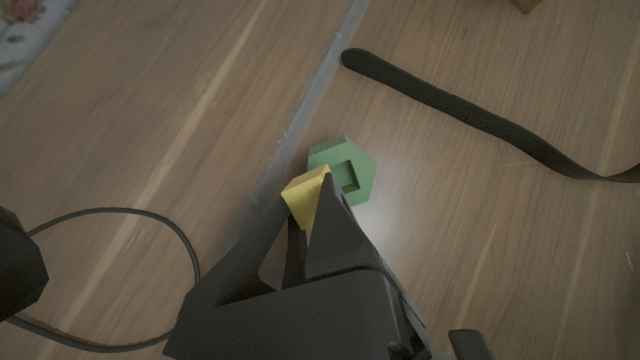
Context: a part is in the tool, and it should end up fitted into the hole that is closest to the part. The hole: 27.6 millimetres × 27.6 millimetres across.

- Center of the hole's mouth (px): (339, 180)
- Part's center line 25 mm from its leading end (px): (310, 203)
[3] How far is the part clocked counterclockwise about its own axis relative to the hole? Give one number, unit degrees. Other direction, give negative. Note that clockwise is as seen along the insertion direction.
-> 5.9
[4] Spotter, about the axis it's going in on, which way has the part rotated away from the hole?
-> Counterclockwise
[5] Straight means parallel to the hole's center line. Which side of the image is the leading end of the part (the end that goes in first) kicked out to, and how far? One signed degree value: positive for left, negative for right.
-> -8.6°
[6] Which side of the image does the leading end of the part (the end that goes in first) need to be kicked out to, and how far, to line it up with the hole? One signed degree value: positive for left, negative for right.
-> 8.6°
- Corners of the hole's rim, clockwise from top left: (317, 171), (350, 159), (360, 188), (329, 199)
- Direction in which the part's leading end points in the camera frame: [0.17, -0.32, 0.93]
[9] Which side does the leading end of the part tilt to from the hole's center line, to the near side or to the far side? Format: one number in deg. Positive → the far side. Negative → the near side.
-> 4.8
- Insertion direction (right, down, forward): [0.02, -0.39, 0.92]
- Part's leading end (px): (318, 188)
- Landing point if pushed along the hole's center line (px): (319, 171)
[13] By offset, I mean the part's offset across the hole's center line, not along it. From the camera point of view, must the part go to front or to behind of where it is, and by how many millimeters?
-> To behind, 9 mm
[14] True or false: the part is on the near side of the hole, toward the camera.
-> True
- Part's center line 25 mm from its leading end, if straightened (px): (317, 206)
